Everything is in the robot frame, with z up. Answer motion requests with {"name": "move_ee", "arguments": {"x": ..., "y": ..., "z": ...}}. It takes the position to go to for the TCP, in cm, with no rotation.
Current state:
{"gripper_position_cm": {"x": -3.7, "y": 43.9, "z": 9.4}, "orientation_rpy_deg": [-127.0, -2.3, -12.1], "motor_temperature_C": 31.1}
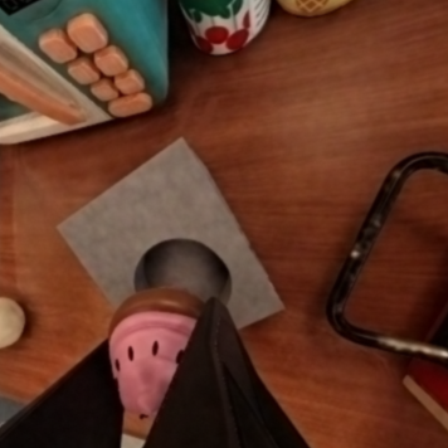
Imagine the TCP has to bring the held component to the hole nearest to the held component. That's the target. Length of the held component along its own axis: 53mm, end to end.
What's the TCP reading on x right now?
-3.7 cm

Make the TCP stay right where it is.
{"name": "move_ee", "arguments": {"x": -3.7, "y": 43.9, "z": 9.4}}
